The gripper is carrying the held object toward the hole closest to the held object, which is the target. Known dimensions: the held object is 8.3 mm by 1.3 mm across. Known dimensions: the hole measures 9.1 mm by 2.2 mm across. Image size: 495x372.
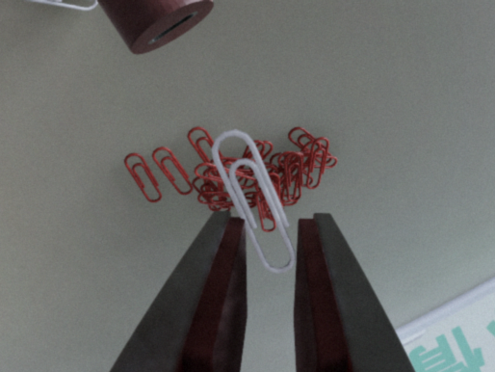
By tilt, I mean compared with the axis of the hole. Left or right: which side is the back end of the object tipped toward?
Left
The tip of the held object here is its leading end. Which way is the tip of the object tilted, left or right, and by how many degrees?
Right, 7 degrees
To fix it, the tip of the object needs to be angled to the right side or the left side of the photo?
It needs to be angled to the left side.
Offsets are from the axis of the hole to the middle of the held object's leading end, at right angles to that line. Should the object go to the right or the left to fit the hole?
It should go to the right.
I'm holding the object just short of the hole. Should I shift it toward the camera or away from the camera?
I should shift it away from the camera.
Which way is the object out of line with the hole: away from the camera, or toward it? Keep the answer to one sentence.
It is out of line toward the camera.
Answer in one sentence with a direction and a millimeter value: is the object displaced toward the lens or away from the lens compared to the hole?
It is displaced 3.1 mm toward the lens.
